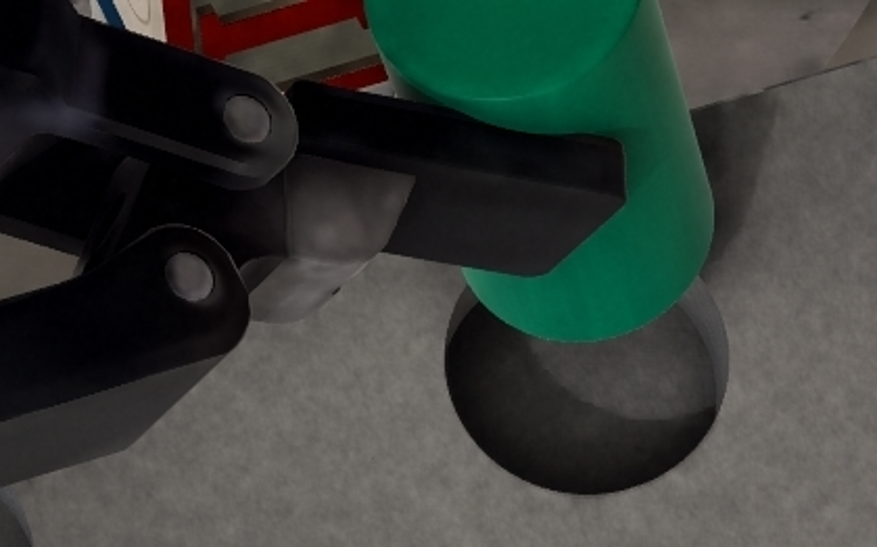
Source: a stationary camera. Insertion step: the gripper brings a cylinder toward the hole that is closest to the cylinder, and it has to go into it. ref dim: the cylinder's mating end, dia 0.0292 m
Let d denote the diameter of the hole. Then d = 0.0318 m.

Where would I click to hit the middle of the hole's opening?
[587, 358]

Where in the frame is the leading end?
[585, 226]

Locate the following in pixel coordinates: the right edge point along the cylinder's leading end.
[715, 217]

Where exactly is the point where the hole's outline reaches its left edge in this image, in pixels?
[444, 356]

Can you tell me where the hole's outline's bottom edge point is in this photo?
[586, 498]

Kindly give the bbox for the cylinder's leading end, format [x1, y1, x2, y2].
[456, 110, 715, 344]

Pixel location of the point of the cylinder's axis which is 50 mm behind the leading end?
[509, 23]

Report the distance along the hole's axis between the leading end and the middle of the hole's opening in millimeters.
Unclear from nearly end-on: roughly 0 to 58 mm. A look from the side would settle it.

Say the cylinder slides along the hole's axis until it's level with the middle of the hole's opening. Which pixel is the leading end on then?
[581, 242]

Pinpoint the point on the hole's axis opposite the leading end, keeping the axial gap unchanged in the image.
[590, 343]

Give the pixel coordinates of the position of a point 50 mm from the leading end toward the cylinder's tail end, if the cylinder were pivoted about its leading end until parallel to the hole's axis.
[612, 108]

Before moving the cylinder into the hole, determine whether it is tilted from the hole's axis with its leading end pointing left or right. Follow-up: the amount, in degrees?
Right, 12°

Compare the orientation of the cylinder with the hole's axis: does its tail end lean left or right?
Left

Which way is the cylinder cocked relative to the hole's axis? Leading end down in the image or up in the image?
Down

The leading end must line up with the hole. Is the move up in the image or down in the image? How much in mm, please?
Down, 13.3 mm
